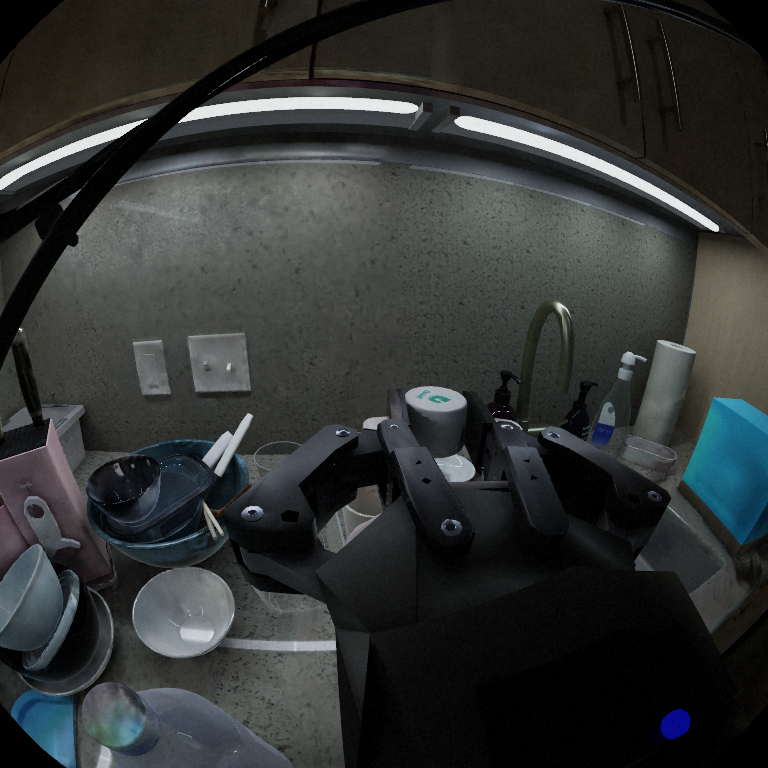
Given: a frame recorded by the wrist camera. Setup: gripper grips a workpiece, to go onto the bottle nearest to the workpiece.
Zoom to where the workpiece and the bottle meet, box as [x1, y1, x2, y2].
[330, 370, 490, 530]
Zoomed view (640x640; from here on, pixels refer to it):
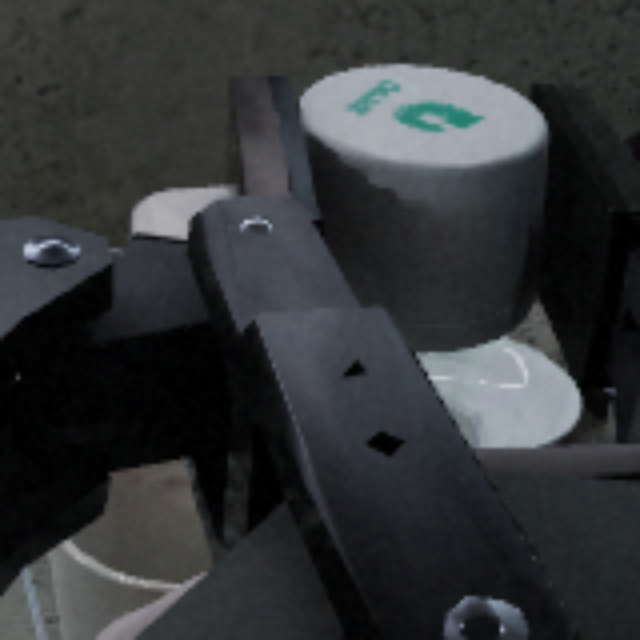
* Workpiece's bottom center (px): (404, 281)
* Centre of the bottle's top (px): (388, 440)
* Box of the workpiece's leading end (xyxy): [272, 218, 534, 356]
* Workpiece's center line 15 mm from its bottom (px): (416, 173)
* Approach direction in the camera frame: [-0.04, 0.93, 0.36]
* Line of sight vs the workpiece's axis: 59°
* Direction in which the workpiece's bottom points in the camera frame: [-0.04, 0.92, 0.38]
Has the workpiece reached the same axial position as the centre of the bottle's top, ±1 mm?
No
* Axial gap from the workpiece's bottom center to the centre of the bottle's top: 15.6 mm
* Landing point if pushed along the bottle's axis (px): (391, 385)
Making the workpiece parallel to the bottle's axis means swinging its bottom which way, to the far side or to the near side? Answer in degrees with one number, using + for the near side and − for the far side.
+1
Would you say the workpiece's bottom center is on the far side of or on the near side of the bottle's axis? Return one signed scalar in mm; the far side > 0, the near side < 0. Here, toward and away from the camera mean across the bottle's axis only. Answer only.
+12.1
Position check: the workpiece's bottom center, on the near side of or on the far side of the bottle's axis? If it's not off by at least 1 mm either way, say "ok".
Far side
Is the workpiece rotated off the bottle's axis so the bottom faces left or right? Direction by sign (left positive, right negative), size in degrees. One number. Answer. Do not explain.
0
